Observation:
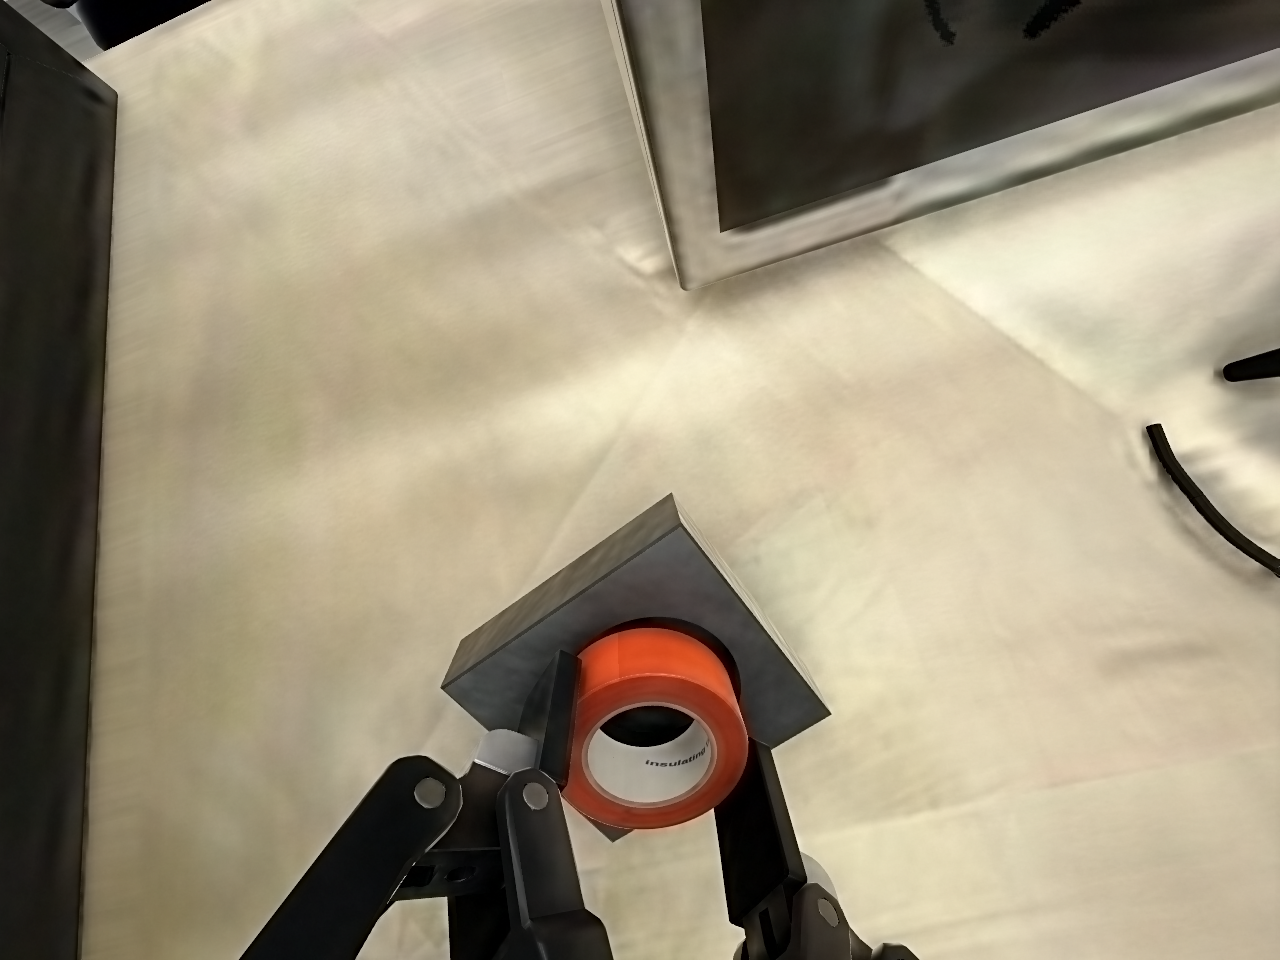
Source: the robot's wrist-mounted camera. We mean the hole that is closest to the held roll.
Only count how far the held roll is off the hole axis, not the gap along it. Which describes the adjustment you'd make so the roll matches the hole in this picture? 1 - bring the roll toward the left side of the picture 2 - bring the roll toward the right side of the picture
2
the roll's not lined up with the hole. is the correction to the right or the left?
to the right
